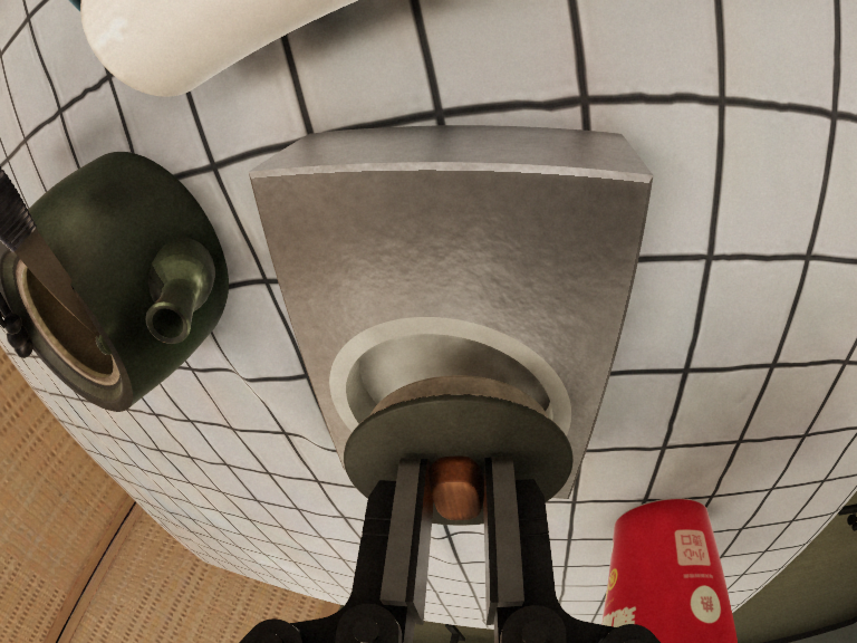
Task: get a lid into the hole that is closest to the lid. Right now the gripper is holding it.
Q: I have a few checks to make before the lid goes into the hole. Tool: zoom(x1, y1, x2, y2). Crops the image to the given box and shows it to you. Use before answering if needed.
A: zoom(210, 180, 640, 610)
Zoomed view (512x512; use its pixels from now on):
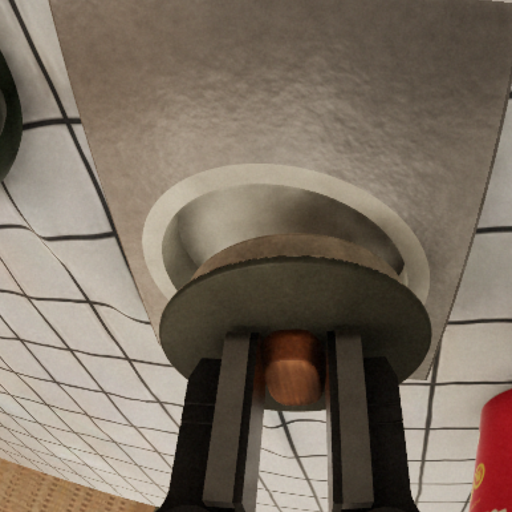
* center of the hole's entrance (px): (281, 281)
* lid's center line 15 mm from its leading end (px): (294, 362)
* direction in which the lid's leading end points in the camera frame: [0.06, -0.61, 0.79]
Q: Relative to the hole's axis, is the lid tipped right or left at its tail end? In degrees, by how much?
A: 8.5° right
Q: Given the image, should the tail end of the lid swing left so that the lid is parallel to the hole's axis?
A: yes
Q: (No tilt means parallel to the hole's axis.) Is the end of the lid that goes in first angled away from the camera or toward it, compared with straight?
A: away
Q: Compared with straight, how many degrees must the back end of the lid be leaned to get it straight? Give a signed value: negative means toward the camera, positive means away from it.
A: +2.1°
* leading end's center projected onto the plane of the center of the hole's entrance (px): (301, 284)
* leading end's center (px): (295, 308)
